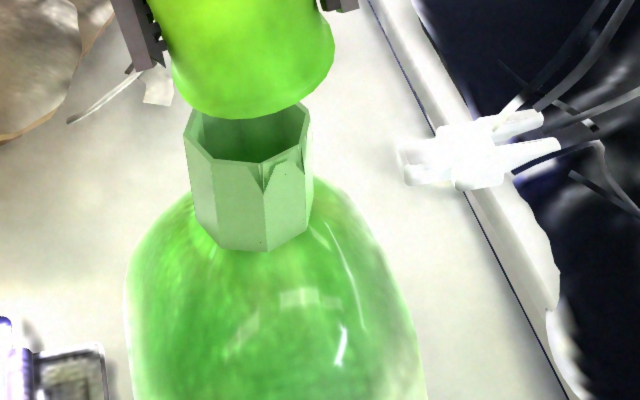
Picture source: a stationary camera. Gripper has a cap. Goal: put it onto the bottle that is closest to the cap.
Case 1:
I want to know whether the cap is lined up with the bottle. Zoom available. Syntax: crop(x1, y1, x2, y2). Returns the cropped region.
crop(90, 0, 350, 260)
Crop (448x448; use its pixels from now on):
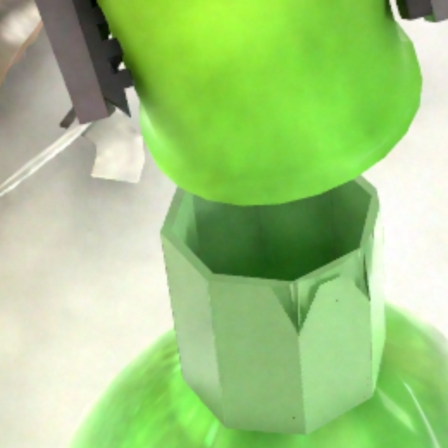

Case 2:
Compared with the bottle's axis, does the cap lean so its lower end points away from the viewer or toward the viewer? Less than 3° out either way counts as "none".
away

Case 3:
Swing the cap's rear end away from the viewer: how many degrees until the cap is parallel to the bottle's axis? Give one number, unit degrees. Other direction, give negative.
4

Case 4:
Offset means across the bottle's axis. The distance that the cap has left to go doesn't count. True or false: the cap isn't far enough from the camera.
False

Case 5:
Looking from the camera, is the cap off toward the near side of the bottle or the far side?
Far side

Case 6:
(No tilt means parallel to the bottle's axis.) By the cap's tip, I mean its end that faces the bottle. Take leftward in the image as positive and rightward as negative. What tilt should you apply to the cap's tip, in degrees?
8°

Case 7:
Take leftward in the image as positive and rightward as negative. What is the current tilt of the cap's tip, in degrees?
-8°

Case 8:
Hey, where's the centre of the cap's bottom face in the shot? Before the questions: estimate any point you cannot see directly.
[283, 104]

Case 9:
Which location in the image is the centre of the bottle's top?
[272, 212]

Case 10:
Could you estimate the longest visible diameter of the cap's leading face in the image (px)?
284

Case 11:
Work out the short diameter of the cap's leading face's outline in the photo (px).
188

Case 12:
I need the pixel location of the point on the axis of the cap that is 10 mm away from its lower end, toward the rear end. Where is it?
[266, 46]

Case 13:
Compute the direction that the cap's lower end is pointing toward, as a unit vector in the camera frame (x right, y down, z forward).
[0.15, 0.62, 0.77]

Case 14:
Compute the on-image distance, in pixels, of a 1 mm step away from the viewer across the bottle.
4.8

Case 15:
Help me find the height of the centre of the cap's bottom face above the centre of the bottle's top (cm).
1.7

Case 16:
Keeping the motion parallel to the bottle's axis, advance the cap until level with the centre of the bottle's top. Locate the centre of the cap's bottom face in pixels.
[291, 205]

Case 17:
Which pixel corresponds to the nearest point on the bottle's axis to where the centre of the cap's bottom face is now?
[262, 112]

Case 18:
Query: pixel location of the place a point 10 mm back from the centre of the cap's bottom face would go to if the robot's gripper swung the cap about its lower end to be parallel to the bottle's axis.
[277, 41]

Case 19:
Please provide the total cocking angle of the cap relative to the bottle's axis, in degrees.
9
